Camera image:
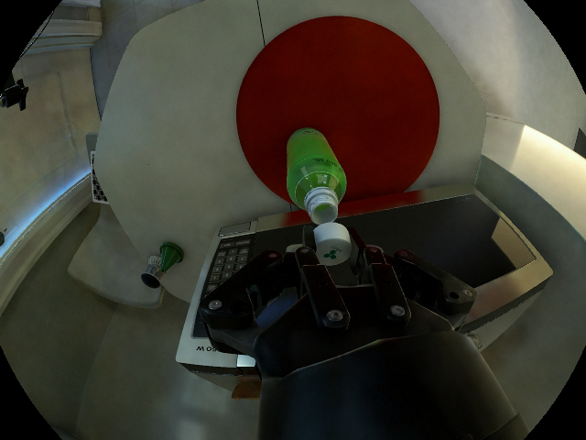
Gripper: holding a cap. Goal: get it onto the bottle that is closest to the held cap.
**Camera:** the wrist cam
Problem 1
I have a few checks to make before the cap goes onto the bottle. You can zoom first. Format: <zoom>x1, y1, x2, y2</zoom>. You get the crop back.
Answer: <zoom>270, 170, 370, 270</zoom>
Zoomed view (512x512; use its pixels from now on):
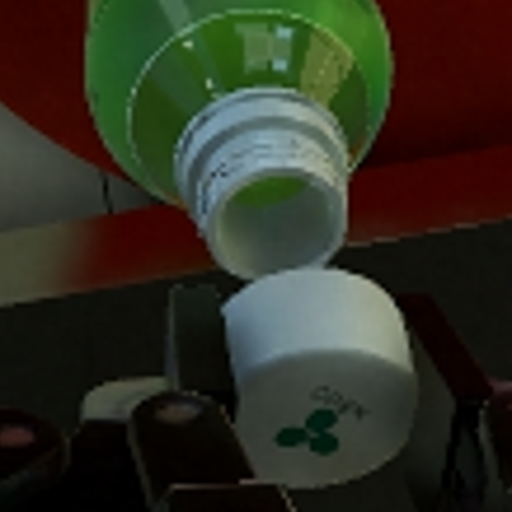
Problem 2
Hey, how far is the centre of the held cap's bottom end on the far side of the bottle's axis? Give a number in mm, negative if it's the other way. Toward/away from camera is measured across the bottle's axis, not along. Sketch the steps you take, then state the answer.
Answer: Leading end at (304, 340), bottle at (276, 227)
Gap along the axis ≈ 30.0 mm
Pushed straight on, it lands at (278, 227)
Its miss has a component of 0.0 px toward the camera
Scale that way ≈ 4.7 px/mm
Offset = 0.0 / 4.7 = 0.0 mm
So: 0.0
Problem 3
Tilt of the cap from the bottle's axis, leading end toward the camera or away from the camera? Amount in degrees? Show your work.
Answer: If it were straight, the cap would be seen about 42° from end-on
It's seen about 44° from end-on
Its back end leans 44 - 42 = 2° away from the camera, so its leading end points toward the camera
So: Toward, 2 degrees
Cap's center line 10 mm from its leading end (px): (312, 387)
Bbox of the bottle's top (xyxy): [205, 167, 348, 284]
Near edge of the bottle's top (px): (262, 168)
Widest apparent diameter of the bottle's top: 145 px
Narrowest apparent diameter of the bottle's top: 116 px
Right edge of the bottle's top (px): (347, 211)
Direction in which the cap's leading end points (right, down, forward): [0.01, -0.62, 0.78]
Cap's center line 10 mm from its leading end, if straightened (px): (314, 384)
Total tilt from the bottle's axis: 3 degrees
